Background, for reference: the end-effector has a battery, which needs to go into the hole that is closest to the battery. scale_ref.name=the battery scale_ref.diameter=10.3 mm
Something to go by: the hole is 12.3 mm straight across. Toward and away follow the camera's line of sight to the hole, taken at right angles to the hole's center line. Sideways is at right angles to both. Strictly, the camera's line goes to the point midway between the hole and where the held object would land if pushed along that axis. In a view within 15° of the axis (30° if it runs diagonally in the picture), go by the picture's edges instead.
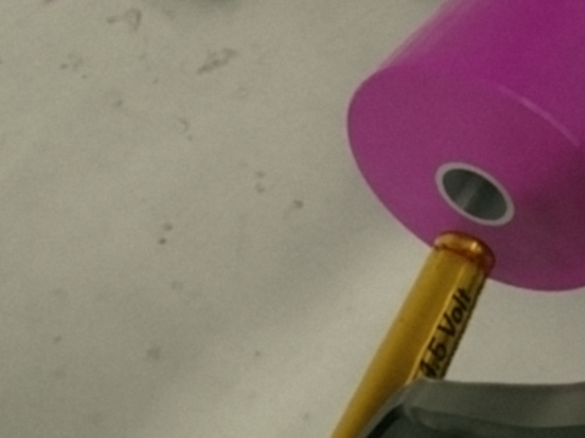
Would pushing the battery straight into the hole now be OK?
No. Swing the battery's back end 5.0° left, pivoting on its leading end. Shift the battery 4 mm left and 2 mm toward the camera. Then slide it straight in.
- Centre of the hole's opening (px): (473, 195)
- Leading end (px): (467, 248)
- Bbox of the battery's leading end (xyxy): [438, 228, 497, 267]
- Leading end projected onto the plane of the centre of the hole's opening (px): (490, 212)
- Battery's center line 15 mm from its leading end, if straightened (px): (418, 328)
